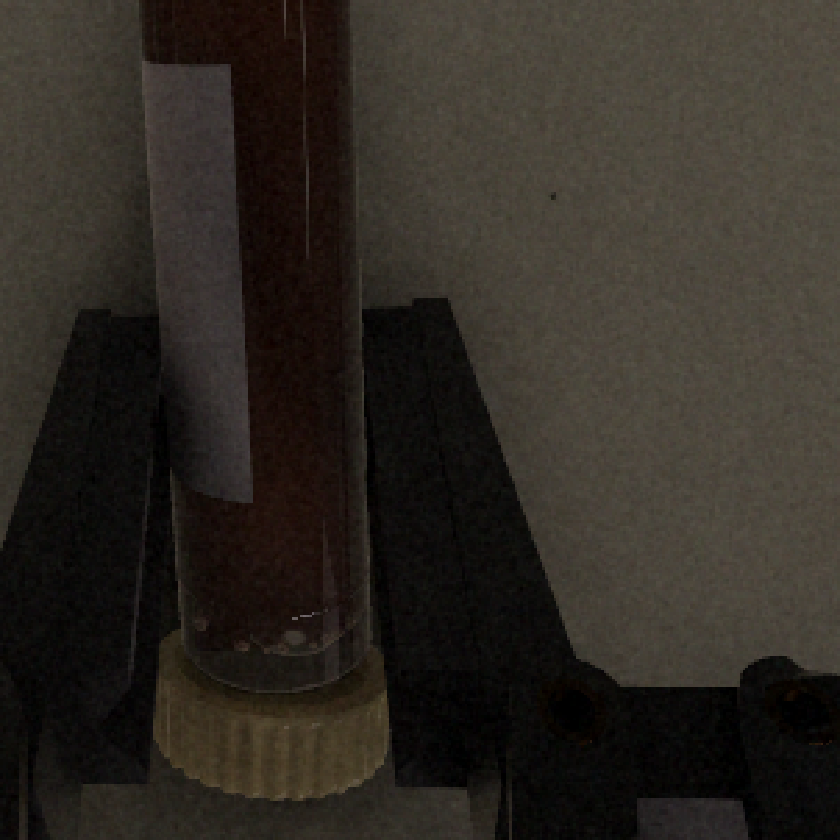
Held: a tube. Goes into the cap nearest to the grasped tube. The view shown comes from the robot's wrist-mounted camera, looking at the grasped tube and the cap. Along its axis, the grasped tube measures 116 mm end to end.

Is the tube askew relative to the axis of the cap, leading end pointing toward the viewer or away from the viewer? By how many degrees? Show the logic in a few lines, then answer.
If it were straight, the tube would be seen about 67° from end-on
It's seen about 55° from end-on
Its back end leans 67 - 55 = 12° toward the viewer, so its leading end points away from the viewer
=> 12° away
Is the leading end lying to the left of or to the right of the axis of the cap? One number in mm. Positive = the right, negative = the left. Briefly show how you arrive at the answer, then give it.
Leading end at (275,634), cap at (271,660)
Gap along the axis ≈ 3.8 mm
Pushed straight in, it lands at (274,660)
Its miss has a component of 3.2 px to the right
Scale that way ≈ 6.91 px/mm
Offset = 3.2 / 6.91 = 0.5 mm
=> +0.5
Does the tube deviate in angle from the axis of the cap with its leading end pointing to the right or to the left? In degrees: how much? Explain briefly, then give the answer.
Leading end at (275,634)
50 mm back along its center line: (259,310)
If it were straight, that would be at (286,292)
The difference has a component of 25.3 px to the left
At about 7.19 px/mm, that's 25.3 / 7.19 = 3.5 mm
Its back end leans asin(3.5 / 50) = 4° that way, so its leading end points to the right
=> 4° right
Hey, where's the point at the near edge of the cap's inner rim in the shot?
(270,707)
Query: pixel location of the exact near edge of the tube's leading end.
(275,697)
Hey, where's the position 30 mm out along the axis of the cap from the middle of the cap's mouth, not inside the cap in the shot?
(278,456)
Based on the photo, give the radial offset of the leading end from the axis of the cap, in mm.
0.5
